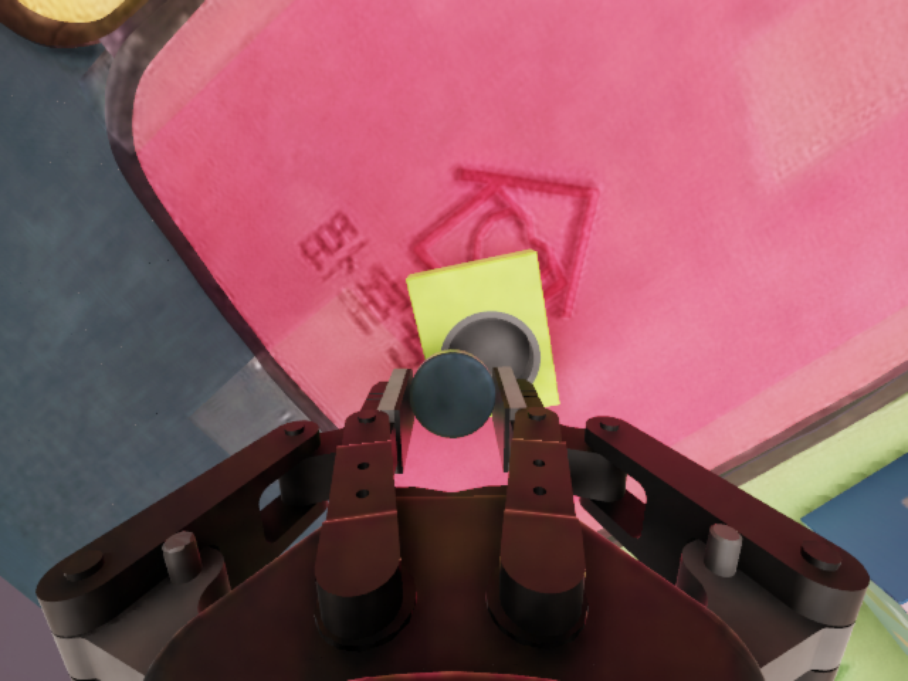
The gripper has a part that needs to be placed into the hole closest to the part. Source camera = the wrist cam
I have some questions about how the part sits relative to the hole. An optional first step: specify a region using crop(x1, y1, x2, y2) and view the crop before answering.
crop(300, 240, 560, 500)
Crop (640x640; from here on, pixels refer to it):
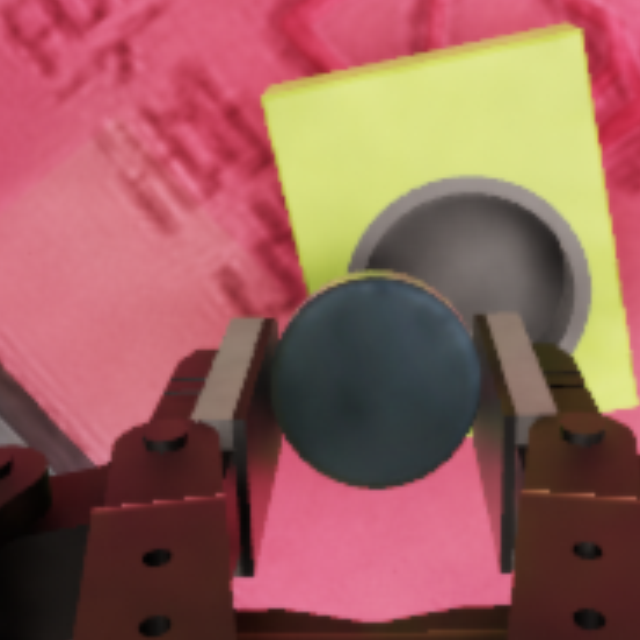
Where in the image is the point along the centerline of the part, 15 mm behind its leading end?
[375, 382]
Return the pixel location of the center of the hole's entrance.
[467, 297]
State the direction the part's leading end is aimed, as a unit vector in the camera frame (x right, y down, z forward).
[0.00, -0.01, 1.00]
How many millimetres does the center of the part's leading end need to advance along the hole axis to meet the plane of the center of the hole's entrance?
10.3 mm
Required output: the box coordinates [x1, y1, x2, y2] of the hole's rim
[362, 193, 574, 394]
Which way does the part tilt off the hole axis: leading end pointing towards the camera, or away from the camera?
away
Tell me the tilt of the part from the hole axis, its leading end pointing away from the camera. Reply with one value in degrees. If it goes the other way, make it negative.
15
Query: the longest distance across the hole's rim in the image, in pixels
214 px
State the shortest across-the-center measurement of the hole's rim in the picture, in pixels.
201 px
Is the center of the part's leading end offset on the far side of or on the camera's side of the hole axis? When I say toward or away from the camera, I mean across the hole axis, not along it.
far side
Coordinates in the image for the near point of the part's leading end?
[368, 269]
